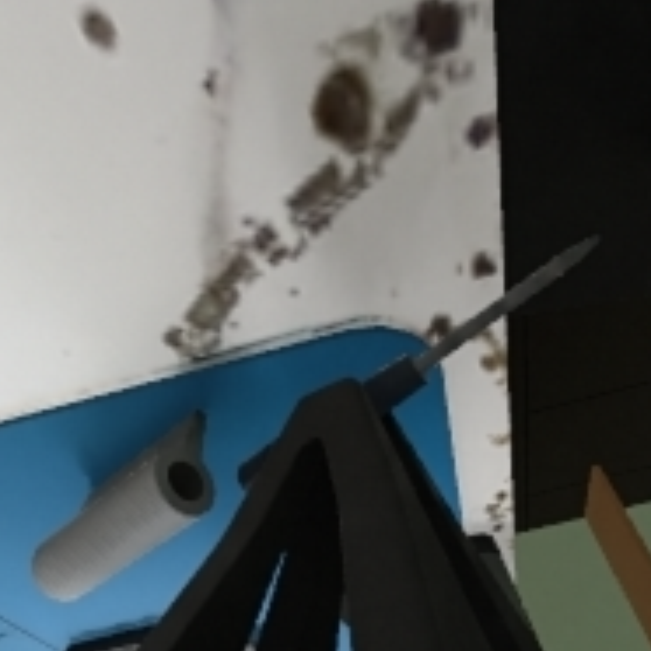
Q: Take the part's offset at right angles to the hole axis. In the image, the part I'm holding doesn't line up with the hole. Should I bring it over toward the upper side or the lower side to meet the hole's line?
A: upper
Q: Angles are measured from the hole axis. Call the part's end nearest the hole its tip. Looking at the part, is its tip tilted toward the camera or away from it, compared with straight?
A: toward
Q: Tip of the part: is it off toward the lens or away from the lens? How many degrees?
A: Toward the lens, 5°
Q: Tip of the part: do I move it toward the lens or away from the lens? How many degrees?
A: Away from the lens, 5°
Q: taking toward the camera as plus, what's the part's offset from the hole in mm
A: -6.9 mm
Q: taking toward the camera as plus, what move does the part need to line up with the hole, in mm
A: +6.9 mm
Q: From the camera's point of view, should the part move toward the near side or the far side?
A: Toward the near side.
